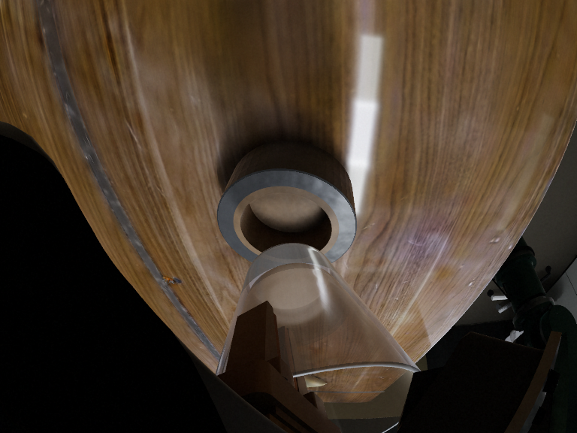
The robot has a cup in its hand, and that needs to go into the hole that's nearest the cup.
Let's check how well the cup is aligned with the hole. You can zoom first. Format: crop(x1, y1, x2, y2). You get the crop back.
crop(130, 153, 410, 433)
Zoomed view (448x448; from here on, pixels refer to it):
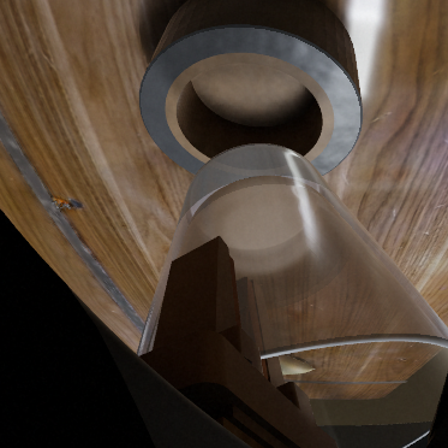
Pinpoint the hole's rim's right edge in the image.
(321, 132)
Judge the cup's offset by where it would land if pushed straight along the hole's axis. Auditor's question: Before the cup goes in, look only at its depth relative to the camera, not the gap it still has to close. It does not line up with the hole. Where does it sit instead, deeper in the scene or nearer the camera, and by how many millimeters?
Deeper in the scene, 6.8 mm
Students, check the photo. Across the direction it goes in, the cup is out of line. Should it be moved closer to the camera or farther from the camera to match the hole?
Closer
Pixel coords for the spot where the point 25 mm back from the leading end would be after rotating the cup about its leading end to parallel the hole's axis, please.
(248, 252)
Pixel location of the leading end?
(255, 201)
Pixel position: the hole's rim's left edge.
(176, 112)
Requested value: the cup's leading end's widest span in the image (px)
137
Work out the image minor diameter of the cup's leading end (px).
109
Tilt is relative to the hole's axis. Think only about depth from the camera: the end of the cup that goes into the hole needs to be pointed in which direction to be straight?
Toward the camera
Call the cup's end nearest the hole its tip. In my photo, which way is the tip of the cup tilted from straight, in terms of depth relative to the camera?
Away from the camera
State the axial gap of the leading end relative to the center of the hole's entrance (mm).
40.0
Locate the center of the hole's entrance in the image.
(248, 122)
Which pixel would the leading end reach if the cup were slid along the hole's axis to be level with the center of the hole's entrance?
(263, 134)
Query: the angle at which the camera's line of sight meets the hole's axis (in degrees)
45
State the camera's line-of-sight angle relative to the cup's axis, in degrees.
37
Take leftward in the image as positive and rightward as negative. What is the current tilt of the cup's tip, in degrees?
10°
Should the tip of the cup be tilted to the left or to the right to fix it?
The tip should be tilted to the right.
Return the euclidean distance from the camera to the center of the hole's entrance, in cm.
20.9 cm
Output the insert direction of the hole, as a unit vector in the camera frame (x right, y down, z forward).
[0.10, -0.66, 0.74]
